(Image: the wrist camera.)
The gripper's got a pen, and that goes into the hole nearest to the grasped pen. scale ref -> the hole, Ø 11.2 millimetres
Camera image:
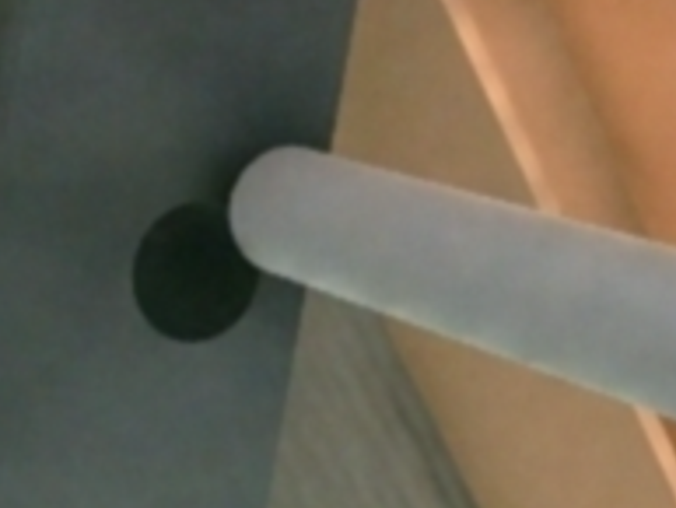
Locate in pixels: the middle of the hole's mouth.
[197, 272]
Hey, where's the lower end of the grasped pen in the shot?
[279, 207]
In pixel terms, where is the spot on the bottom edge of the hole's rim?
[177, 341]
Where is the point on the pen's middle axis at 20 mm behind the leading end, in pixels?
[413, 249]
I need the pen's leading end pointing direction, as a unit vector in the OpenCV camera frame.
[-0.52, -0.17, 0.84]
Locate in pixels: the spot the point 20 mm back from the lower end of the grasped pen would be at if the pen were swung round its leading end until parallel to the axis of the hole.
[417, 241]
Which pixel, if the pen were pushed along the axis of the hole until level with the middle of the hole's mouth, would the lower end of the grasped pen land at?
[265, 203]
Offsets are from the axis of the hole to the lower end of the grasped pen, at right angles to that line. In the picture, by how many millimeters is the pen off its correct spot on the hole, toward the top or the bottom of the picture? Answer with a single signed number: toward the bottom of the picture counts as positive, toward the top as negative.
-6.7 mm
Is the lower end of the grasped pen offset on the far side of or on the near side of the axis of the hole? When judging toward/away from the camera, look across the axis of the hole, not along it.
Far side
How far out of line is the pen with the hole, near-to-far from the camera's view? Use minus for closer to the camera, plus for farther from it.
+4.3 mm
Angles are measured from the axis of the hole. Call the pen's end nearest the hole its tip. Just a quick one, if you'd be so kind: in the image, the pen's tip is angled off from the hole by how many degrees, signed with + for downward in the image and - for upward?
-2°
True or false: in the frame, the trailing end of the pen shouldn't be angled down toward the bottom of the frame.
True
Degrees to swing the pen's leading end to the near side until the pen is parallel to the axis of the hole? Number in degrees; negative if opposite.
0
